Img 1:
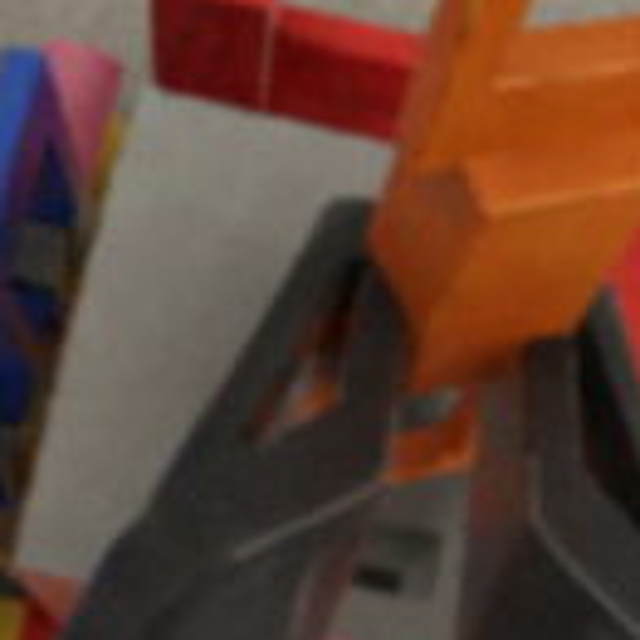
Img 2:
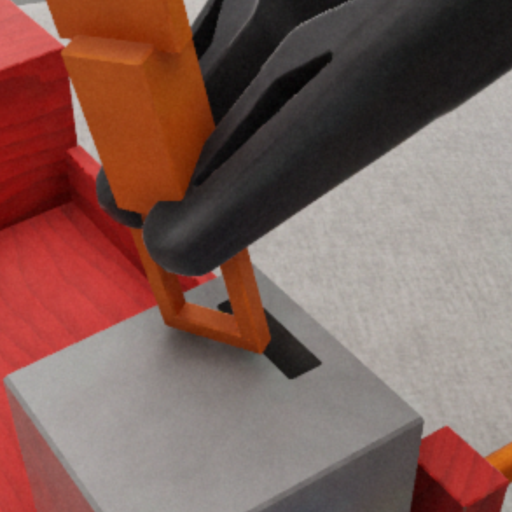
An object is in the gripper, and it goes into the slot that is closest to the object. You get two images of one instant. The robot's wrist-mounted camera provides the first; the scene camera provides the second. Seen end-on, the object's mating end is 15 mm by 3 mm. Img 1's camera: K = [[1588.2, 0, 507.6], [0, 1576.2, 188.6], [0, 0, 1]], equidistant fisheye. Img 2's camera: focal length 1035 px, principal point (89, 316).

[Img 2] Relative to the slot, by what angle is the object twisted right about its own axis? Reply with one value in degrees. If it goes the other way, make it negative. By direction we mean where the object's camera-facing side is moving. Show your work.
Across its bottom, its midline runs from (169, 318) to (267, 347)
Matched to the slot, that would run from (186, 301) to (249, 365)
So it's rolled about 27° right
Answer: 27
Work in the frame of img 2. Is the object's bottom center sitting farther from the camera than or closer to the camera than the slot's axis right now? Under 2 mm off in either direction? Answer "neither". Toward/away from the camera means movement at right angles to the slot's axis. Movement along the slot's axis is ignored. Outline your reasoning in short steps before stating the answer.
Bottom at (216, 332), slot at (267, 333)
Gap along the axis ≈ 1.7 mm
Pushed straight in, it lands at (217, 341)
Its miss has a component of 6.6 px closer to the camera
Scale that way ≈ 5.28 px/mm
Offset = 6.6 / 5.28 = 1.2 mm
Answer: neither
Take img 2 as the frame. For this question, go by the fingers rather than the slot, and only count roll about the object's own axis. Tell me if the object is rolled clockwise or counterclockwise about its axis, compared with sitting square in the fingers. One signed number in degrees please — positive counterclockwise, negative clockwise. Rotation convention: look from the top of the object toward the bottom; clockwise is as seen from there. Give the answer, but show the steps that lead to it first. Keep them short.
Across its bottom, its midline runs from (169, 318) to (267, 347)
Square in the fingers, that would run from (187, 301) to (248, 365)
So it's rolled about 28° counterclockwise
Answer: 28
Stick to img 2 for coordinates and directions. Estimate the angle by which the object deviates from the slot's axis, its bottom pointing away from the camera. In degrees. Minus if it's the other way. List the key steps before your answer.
If it were straight, the object would be seen about 46° from end-on
It's seen about 42° from end-on
Its top leans 46 - 42 = 4° closer to the camera, so its bottom points farther from the camera
Answer: 4
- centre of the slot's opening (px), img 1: (325, 544)
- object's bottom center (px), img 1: (378, 468)
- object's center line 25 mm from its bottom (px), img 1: (450, 321)
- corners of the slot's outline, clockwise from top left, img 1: (219, 486), (444, 535), (432, 601), (204, 553)
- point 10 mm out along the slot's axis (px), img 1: (338, 524)
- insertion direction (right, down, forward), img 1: [-0.20, 0.35, 0.91]
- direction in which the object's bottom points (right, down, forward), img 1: [-0.24, 0.51, 0.82]
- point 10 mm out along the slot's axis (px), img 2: (267, 277)
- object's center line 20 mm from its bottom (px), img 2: (183, 225)
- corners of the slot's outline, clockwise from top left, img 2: (215, 305), (246, 290), (323, 363), (290, 380)
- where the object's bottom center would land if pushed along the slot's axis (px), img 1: (376, 472)
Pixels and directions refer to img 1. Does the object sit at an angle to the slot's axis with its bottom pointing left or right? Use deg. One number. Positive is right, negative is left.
-3
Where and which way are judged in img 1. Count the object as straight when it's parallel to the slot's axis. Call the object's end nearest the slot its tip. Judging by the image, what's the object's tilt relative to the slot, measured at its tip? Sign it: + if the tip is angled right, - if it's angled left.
-3°
